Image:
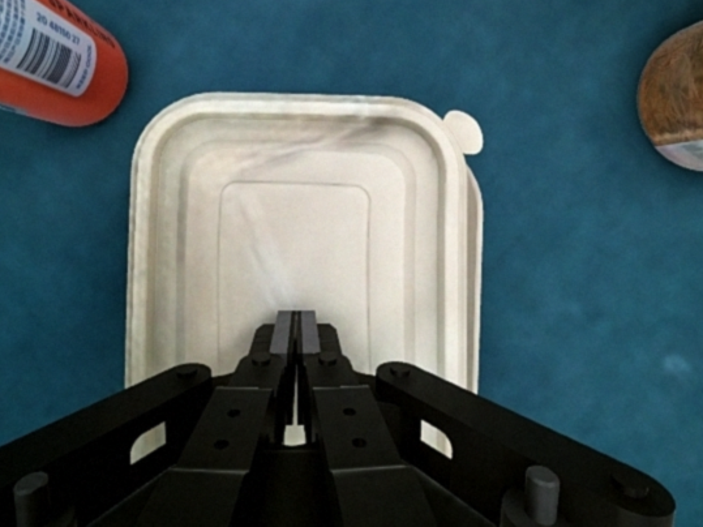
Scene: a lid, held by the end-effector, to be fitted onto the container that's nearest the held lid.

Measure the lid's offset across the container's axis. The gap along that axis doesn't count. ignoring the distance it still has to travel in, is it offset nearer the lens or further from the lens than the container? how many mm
nearer the lens, 13.9 mm
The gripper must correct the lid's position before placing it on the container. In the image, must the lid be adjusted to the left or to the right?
To the right
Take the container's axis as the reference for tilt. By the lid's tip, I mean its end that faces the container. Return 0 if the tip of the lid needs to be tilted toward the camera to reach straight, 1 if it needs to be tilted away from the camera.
0
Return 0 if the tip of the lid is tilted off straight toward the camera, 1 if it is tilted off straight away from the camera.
1
